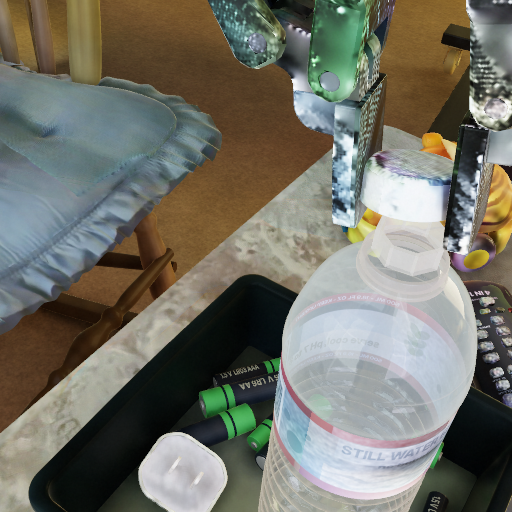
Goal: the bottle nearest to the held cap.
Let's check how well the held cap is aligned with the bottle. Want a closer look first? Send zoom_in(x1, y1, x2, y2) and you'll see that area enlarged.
zoom_in(290, 130, 490, 330)
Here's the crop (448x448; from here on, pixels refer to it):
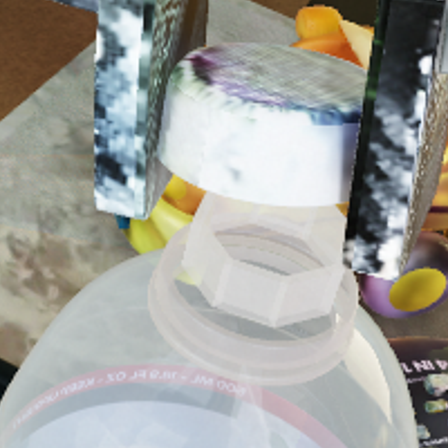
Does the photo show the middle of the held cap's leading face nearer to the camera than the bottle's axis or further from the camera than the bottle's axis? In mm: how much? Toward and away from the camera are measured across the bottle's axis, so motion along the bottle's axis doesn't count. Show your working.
Lower end at x=265, y=160, bottle at x=275, y=226
Gap along the axis ≈ 14.3 mm
Pushed straight on, it lands at x=240, y=247
Its miss has a component of 29.8 px nearer to the camera
Scale that way ≈ 4.96 px/mm
Offset = 29.8 / 4.96 = 6.0 mm
So: 6.0 mm nearer
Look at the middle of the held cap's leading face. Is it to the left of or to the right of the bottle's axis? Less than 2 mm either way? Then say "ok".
Left
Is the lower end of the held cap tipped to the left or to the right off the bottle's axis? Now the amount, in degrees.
6° right
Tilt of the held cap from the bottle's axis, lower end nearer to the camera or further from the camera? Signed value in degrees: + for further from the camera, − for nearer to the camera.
-15
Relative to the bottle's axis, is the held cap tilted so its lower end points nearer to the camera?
Yes
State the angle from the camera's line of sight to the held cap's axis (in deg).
68
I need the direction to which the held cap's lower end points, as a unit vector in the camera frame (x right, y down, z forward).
[-0.06, 0.88, 0.46]
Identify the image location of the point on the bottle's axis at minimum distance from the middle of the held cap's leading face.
x=301, y=139
